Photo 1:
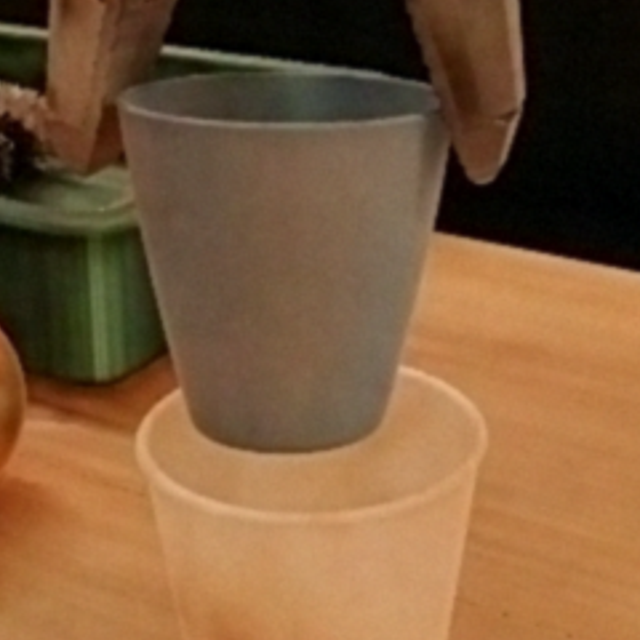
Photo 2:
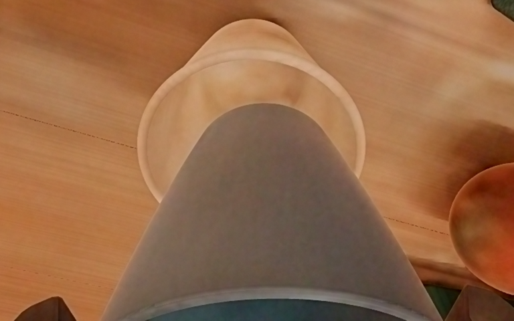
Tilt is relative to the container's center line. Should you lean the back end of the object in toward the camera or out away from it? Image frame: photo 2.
toward
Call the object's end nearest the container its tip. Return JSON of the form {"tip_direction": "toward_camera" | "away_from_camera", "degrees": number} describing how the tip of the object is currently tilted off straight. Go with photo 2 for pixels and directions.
{"tip_direction": "toward_camera", "degrees": 5.7}
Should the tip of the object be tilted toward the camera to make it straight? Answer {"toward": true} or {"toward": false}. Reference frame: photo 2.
{"toward": false}
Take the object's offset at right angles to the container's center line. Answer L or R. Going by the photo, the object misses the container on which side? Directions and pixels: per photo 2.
R
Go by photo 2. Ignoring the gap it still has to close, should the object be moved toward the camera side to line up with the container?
No
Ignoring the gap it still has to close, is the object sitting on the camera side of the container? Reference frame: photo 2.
Yes
